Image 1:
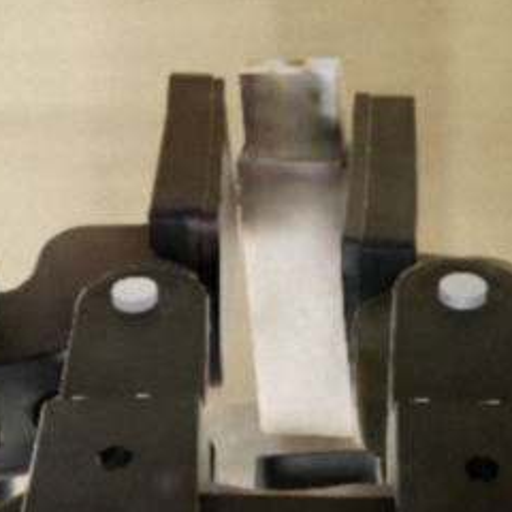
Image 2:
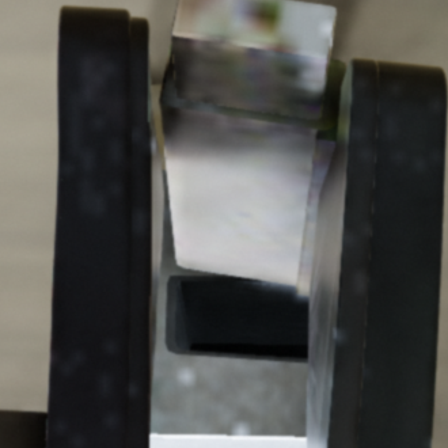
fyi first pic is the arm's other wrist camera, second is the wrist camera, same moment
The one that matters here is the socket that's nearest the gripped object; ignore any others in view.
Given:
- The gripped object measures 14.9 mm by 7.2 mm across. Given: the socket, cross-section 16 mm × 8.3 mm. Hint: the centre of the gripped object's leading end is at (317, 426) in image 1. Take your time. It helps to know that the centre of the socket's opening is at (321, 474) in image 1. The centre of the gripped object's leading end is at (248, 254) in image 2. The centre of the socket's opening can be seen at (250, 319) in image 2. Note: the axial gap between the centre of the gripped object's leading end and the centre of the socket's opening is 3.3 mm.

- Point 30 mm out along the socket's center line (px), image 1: (302, 289)
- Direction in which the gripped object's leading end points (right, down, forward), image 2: [0.02, 0.32, 0.95]
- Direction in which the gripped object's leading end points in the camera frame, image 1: [0.07, 0.87, 0.49]
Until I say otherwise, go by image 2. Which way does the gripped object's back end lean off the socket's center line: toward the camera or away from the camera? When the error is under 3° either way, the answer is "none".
none
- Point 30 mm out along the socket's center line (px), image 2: (247, 234)
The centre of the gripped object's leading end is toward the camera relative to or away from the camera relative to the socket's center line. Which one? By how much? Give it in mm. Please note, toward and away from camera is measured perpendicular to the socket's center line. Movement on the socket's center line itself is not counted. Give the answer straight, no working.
Away, 6 mm
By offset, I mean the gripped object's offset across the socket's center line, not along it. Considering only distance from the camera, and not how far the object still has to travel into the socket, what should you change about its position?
Move it closer to the camera
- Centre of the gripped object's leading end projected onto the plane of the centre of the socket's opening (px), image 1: (318, 444)
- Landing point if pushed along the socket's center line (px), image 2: (249, 263)
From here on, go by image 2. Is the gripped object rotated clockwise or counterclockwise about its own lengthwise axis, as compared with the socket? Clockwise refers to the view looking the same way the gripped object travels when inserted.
Clockwise
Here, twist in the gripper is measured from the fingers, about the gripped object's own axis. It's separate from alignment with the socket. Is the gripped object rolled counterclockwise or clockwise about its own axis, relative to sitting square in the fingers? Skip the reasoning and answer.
Clockwise
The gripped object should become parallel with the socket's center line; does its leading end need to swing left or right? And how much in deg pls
Right, 1°
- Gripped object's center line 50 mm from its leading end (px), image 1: (293, 91)
